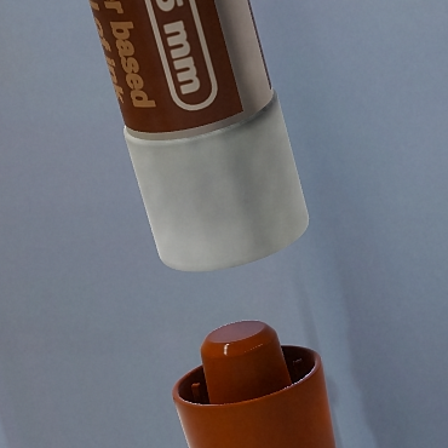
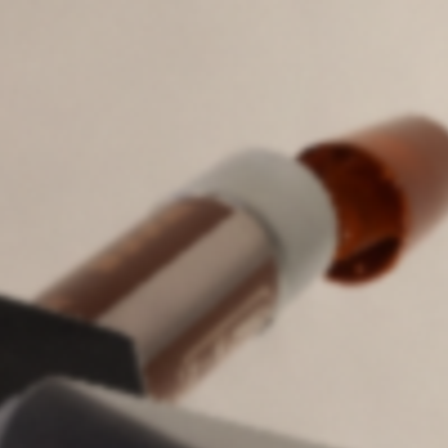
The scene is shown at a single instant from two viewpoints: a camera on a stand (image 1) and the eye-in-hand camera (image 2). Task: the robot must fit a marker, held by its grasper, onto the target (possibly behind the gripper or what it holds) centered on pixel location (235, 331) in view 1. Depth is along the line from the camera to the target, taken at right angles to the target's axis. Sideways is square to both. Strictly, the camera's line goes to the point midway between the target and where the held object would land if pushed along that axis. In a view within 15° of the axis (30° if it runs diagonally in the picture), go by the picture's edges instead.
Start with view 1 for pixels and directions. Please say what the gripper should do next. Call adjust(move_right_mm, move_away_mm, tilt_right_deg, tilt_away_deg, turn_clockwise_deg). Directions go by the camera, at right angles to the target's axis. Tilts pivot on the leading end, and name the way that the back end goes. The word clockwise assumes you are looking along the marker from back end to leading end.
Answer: adjust(-2.4, -2.8, 2, 5, 0)
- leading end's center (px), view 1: x=234, y=238
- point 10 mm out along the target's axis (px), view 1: x=216, y=251
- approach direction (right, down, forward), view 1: [0.20, 0.92, 0.33]
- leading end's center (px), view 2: x=265, y=222
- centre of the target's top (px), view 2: x=321, y=226
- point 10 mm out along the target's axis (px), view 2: x=283, y=249
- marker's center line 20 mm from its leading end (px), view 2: x=193, y=281
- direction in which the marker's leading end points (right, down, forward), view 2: [0.34, -0.37, 0.87]
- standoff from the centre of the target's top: 10 mm
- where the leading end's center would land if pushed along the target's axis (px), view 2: x=305, y=200
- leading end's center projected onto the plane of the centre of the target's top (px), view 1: x=254, y=319
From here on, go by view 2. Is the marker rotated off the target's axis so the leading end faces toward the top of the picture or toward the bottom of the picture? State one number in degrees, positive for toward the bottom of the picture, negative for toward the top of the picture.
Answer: -4.7
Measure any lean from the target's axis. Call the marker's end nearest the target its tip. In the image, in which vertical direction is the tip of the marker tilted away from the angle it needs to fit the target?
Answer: Up
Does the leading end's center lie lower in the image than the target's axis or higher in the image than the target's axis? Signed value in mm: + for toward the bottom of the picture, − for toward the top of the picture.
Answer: -4
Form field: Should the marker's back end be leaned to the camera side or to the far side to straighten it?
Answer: The back end should be leaned 2.3° to the far side.
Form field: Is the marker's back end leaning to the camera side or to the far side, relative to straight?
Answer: The back end leans 2.3° to the camera side.
